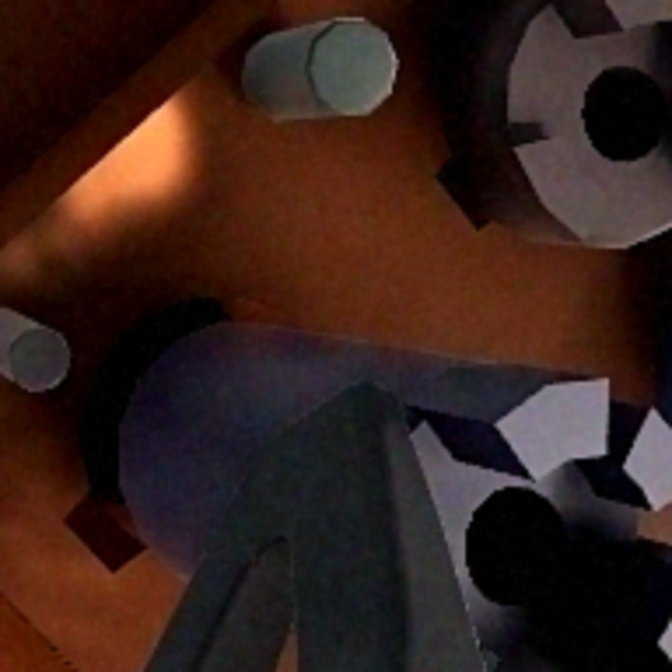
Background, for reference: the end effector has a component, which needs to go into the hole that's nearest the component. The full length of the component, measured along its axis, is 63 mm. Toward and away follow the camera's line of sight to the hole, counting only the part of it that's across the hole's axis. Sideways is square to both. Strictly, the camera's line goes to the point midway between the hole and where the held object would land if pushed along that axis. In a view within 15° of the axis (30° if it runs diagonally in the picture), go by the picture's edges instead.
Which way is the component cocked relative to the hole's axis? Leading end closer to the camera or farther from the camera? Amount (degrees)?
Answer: 9° closer
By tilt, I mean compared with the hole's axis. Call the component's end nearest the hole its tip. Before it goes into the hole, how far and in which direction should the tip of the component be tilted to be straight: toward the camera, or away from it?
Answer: 9° away from the camera
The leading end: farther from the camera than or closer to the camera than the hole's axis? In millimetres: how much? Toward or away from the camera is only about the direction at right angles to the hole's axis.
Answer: 2.5 mm farther
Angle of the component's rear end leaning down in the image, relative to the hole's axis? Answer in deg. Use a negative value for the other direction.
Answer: -5
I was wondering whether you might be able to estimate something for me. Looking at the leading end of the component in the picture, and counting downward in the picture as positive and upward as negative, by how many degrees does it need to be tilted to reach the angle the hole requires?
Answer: -5°
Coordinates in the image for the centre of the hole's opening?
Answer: x=200, y=443
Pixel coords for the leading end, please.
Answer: x=235, y=454
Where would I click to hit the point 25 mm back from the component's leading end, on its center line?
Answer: x=351, y=490
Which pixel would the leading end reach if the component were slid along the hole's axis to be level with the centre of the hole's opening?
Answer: x=223, y=447
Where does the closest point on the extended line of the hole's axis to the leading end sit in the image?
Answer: x=212, y=450
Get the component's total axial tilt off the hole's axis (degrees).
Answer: 10
